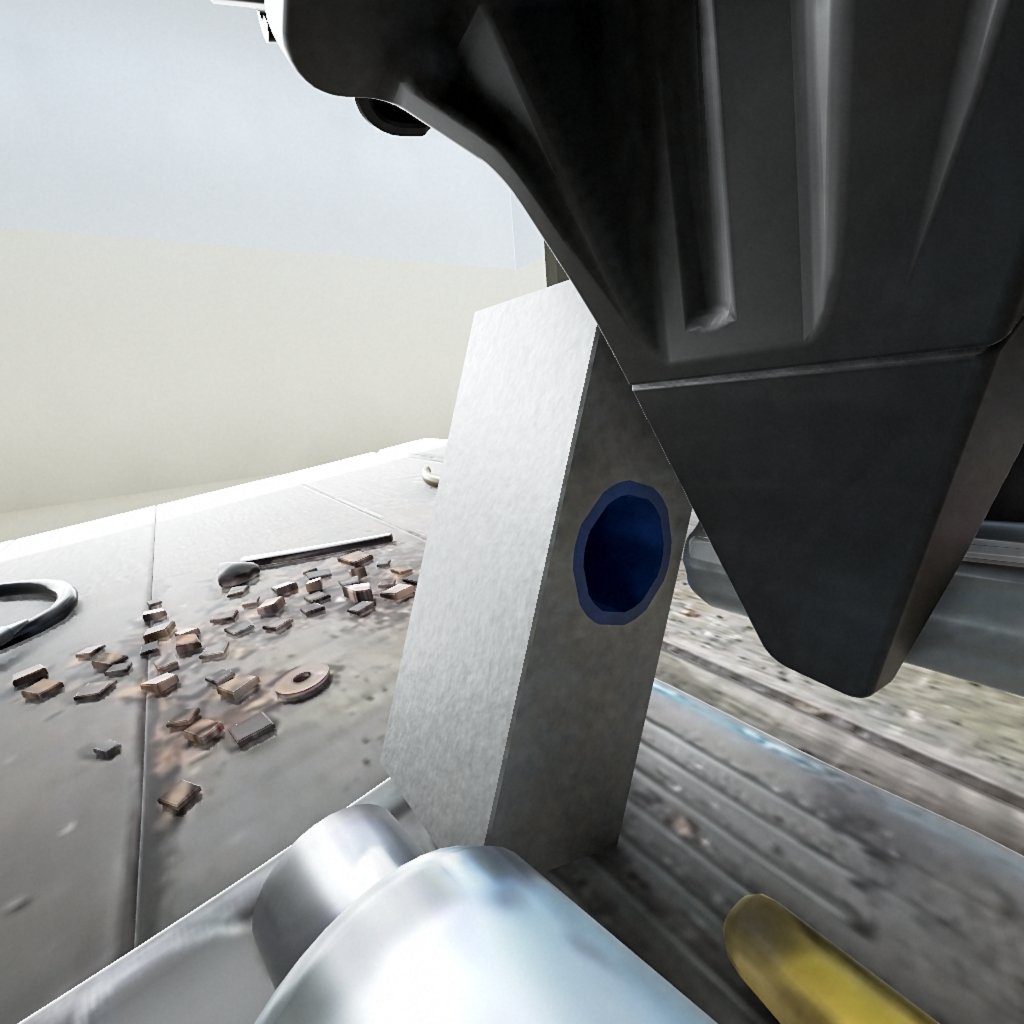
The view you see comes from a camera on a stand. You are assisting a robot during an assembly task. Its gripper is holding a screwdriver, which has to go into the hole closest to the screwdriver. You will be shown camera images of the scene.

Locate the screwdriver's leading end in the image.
(708, 552)

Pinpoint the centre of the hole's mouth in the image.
(626, 554)

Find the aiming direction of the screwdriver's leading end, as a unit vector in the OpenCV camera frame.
[-0.41, -0.08, 0.91]

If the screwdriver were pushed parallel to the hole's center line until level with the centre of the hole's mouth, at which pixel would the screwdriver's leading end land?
(642, 537)

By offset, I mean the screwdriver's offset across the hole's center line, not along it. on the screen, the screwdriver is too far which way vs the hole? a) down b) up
b

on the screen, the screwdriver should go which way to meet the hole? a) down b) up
a

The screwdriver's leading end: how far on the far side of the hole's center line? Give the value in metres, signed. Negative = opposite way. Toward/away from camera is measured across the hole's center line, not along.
0.003

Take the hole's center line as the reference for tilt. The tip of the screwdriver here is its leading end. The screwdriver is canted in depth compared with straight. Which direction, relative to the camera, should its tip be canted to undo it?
Toward the camera

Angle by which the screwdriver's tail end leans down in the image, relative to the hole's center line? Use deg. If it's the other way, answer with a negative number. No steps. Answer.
-0.8
